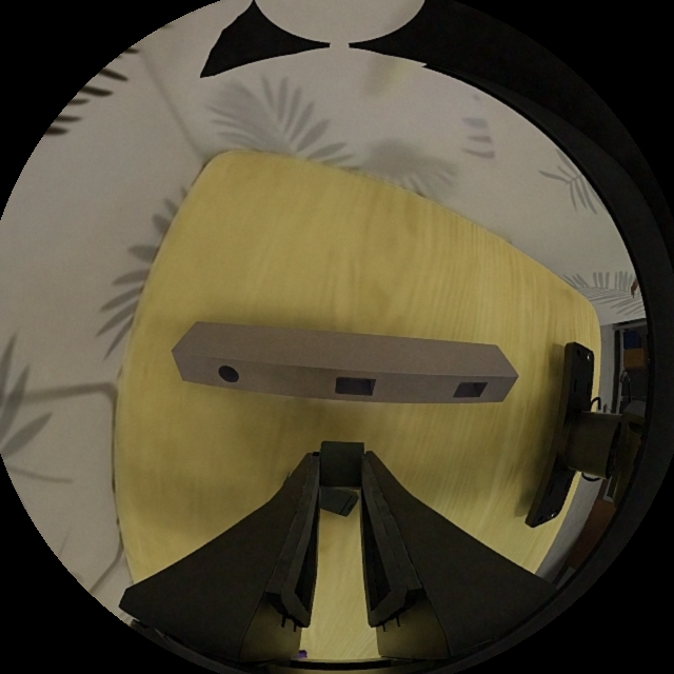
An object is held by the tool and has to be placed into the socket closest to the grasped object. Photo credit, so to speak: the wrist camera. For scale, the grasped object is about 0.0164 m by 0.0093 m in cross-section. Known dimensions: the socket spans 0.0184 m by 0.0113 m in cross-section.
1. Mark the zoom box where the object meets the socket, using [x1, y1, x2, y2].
[260, 370, 420, 530]
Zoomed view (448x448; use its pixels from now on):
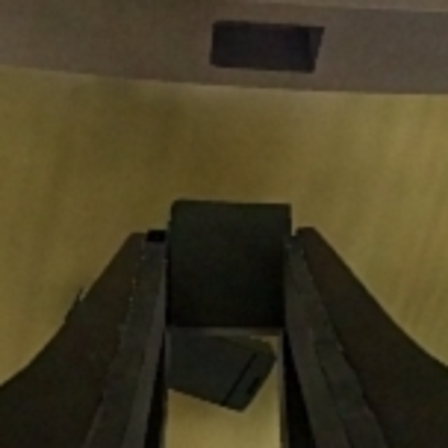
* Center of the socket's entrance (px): (265, 47)
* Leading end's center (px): (226, 210)
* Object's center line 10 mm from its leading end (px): (226, 278)
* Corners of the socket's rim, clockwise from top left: (213, 19), (325, 26), (313, 73), (209, 66)
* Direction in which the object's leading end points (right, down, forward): [0.01, -0.74, 0.68]
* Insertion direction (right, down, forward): [0.03, -0.55, 0.83]
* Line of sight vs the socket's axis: 45°
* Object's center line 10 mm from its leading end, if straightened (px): (224, 272)
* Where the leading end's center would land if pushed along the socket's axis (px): (229, 52)
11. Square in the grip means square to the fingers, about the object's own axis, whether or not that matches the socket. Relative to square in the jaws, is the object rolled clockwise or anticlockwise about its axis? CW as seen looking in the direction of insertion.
Clockwise
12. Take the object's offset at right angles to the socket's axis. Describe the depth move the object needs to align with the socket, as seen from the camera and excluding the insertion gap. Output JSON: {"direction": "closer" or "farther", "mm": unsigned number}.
{"direction": "closer", "mm": 1}
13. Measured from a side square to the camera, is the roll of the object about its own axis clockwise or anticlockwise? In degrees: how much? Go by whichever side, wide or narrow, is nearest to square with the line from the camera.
10° clockwise
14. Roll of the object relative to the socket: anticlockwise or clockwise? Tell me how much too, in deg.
5° clockwise
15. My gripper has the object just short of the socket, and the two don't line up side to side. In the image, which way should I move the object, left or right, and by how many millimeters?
Right, 6 mm
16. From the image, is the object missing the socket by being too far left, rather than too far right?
Yes
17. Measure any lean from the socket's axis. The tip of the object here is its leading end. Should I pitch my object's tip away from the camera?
Yes.
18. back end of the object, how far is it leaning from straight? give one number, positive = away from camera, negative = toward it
+14°
